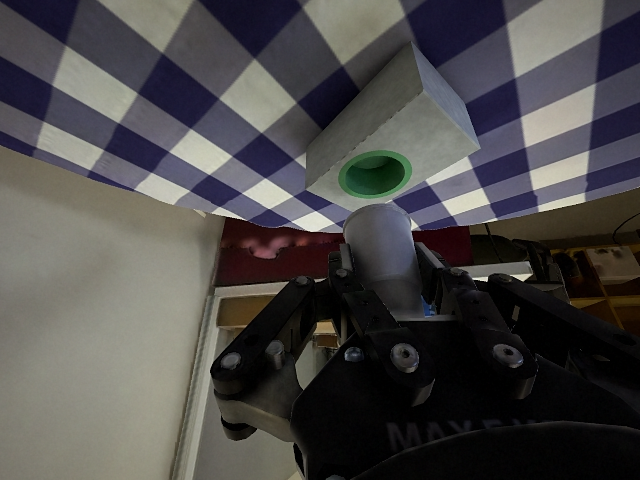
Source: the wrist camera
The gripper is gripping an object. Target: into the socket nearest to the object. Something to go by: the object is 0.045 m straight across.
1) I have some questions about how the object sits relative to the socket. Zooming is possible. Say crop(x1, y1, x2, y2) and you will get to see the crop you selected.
crop(200, 90, 500, 390)
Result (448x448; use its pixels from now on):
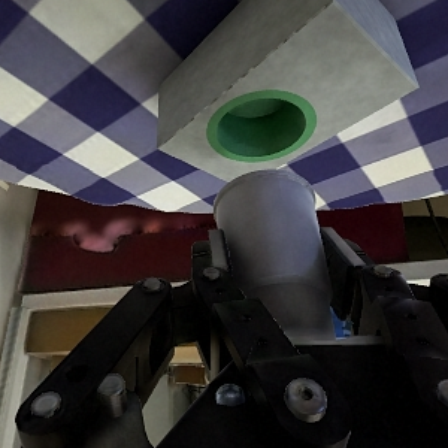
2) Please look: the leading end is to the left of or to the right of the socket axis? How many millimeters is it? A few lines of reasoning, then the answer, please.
Leading end at (263, 205), socket at (260, 130)
Gap along the axis ≈ 48.1 mm
Pushed straight in, it lands at (254, 122)
Its miss has a component of 4.9 px left
Scale that way ≈ 2.0 px/mm
Offset = 4.9 / 2.0 = 2.4 mm
Answer: left, 2.4 mm
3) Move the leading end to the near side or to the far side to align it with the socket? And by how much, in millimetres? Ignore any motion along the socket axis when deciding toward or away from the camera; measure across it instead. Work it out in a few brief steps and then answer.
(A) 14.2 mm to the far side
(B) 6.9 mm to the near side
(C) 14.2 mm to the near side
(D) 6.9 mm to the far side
Leading end at (263, 205), socket at (260, 130)
Gap along the axis ≈ 48.1 mm
Pushed straight in, it lands at (254, 122)
Its miss has a component of 8.8 px to the near side
Scale that way ≈ 1.28 px/mm
Offset = 8.8 / 1.28 = 6.9 mm
Answer: D
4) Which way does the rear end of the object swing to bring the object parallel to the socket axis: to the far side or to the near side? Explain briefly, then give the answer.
If it were straight, the object would be seen about 61° from end-on
It's seen about 49° from end-on
Its rear end leans 61 - 49 = 12° to the near side, so its leading end points to the far side
Answer: far side
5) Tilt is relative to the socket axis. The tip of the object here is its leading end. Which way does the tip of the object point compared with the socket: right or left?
Left
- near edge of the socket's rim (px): (257, 99)
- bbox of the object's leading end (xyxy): [213, 168, 314, 235]
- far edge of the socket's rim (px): (262, 156)
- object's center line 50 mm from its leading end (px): (279, 306)
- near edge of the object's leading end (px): (258, 169)
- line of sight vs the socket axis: 51 deg
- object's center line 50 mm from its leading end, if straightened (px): (274, 316)
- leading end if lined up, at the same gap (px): (269, 212)
